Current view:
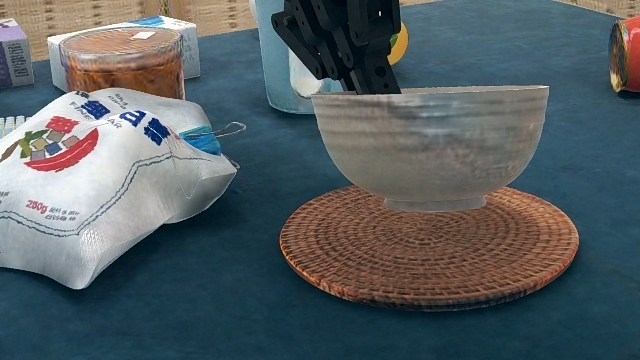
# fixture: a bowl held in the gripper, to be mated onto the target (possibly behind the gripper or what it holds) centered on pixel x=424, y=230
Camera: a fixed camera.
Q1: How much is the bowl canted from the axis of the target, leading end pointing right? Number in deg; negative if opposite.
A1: 1
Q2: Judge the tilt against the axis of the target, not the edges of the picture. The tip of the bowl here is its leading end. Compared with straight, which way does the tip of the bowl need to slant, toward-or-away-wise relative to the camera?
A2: Away from the camera
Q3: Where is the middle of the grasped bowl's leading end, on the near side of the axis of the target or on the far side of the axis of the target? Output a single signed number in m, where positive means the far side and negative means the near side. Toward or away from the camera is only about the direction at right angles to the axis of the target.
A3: -0.017
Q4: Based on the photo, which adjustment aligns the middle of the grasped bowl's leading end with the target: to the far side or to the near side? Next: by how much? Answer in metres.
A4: 0.017 m to the far side
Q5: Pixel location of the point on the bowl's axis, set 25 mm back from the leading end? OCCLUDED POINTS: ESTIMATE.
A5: [433, 155]
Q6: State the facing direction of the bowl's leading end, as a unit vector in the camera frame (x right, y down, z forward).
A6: [0.04, 0.99, 0.10]
